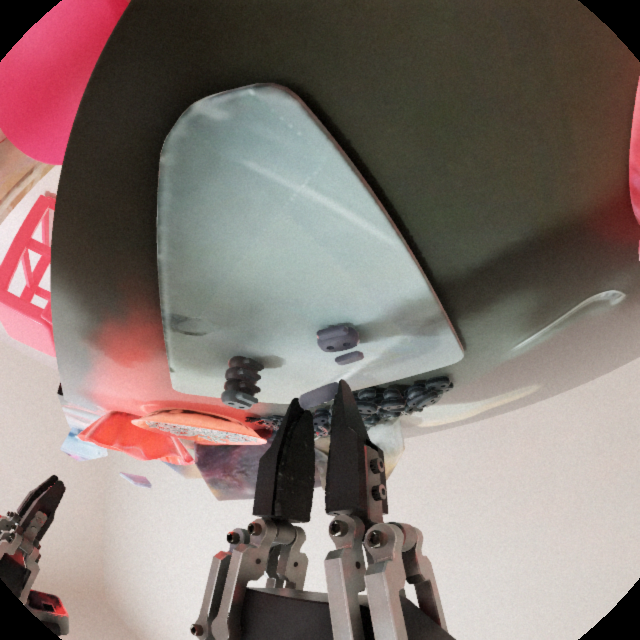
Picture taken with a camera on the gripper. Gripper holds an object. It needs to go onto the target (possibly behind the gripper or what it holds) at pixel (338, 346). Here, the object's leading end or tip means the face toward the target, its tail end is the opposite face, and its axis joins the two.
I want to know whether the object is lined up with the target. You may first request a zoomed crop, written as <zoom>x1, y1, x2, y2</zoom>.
<zoom>260, 310, 390, 440</zoom>
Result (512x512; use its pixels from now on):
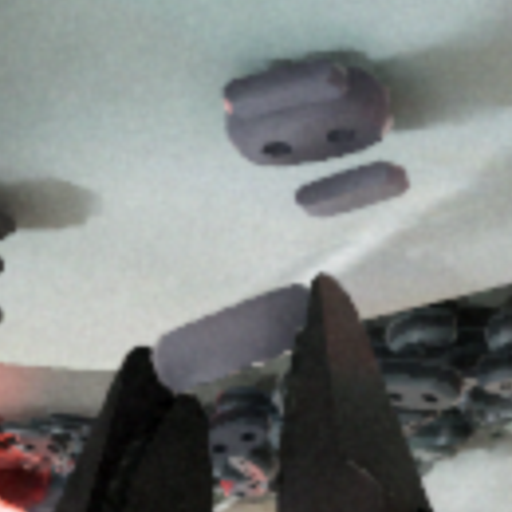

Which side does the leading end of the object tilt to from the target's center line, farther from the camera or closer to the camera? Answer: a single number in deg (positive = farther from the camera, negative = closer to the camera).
-15

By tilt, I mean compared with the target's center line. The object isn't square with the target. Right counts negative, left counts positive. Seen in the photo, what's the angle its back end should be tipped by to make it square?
19°

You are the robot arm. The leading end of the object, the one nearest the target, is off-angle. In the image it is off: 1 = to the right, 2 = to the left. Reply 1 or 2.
2

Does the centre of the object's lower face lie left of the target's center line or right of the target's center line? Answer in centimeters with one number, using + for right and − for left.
-1.06

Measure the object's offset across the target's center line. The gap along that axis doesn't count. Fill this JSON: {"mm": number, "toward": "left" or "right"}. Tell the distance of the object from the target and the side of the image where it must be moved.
{"mm": 10.6, "toward": "right"}

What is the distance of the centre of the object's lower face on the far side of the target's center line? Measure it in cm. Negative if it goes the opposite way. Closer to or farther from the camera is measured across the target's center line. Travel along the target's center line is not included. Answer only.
-0.14

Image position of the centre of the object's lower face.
(228, 310)

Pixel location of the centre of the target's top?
(309, 142)

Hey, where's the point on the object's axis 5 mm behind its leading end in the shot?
(243, 349)

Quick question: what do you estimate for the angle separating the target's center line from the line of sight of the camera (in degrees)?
63°

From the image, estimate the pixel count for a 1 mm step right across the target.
7.7

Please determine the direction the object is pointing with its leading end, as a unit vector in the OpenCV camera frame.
[-0.35, -0.89, 0.29]

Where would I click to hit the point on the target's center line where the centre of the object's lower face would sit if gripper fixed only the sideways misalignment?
(317, 311)

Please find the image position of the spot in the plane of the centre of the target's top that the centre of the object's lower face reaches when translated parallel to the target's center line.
(227, 139)
